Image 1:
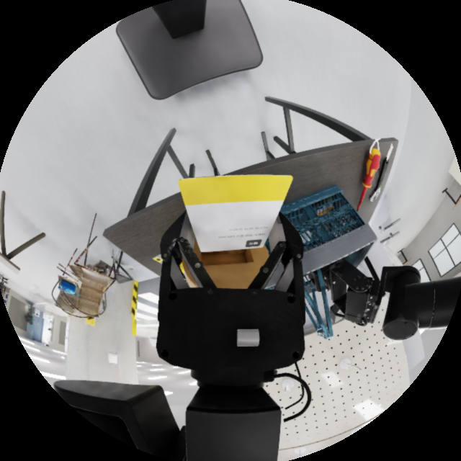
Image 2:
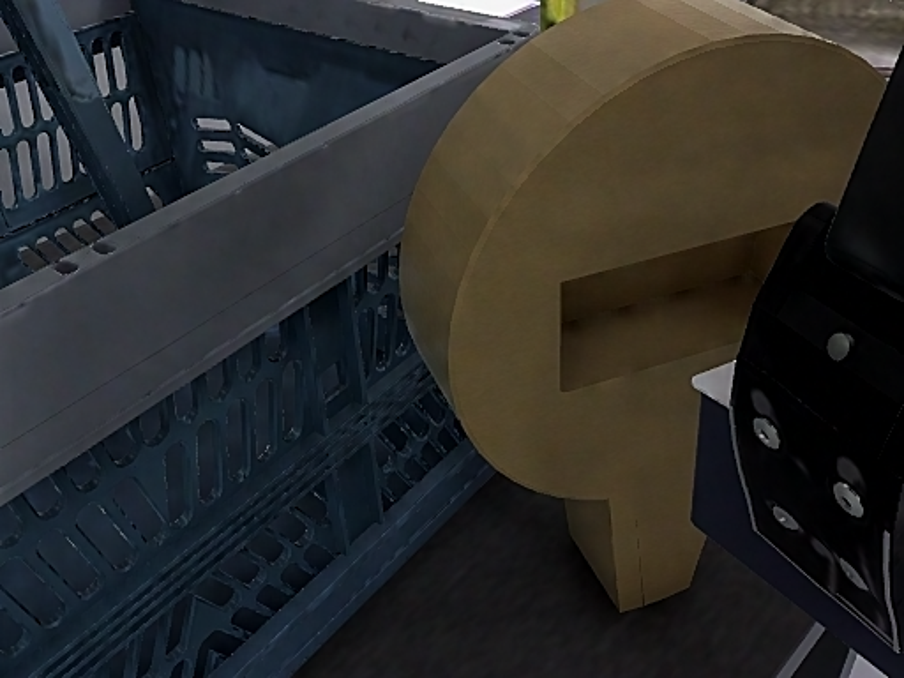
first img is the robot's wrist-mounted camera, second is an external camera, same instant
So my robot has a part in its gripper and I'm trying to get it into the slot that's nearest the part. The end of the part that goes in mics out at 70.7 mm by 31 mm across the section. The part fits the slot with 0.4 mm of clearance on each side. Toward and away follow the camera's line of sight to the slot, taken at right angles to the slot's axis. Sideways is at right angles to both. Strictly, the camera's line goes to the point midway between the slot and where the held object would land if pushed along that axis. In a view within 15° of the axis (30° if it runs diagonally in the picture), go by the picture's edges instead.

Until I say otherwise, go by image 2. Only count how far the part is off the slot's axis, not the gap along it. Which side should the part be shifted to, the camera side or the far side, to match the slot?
The far side, 2.6 mm.
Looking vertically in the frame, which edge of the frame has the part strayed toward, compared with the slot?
The top edge
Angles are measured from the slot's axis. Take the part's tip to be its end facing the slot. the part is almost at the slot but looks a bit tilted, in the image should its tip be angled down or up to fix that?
its tip should be angled up.
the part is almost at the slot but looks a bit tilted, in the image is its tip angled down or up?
its tip is angled down.
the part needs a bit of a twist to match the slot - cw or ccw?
ccw
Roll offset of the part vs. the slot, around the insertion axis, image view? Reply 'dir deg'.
cw 3
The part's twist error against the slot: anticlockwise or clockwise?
The twist error is clockwise.
